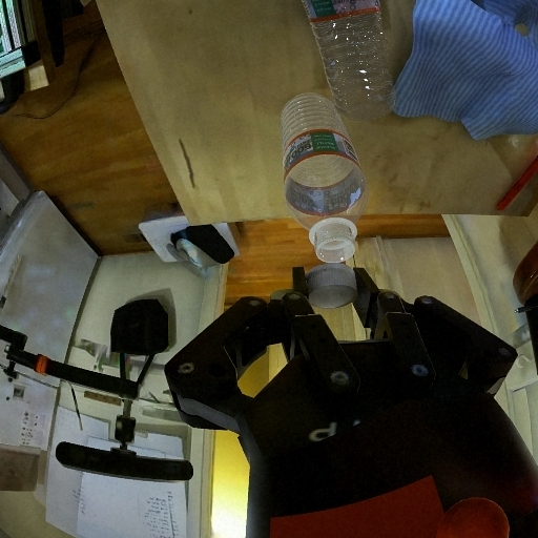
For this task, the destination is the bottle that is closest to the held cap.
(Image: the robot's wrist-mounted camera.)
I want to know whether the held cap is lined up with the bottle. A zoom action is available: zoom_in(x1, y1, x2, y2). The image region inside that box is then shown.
zoom_in(250, 210, 360, 320)
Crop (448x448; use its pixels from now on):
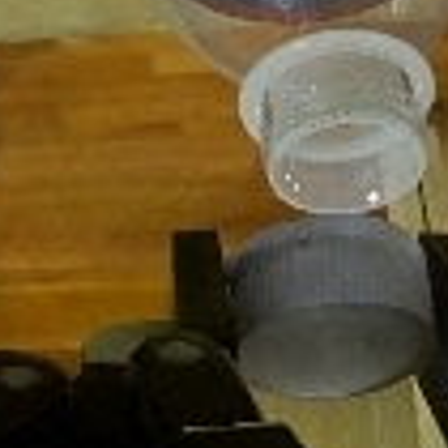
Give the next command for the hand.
Move the held cap 5.6 mm to the right and 2.1 mm nearer to the camera. Then slide it straight on.
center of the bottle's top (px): (348, 169)
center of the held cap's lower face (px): (323, 270)
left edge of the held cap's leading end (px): (222, 283)
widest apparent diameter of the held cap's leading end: 204 px
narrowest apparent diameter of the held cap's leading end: 109 px
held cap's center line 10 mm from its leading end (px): (330, 328)
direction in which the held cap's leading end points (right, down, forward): [0.02, -0.82, 0.56]
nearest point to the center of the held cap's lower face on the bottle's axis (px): (360, 257)
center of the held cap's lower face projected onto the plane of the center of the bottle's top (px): (313, 182)
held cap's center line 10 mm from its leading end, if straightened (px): (330, 329)
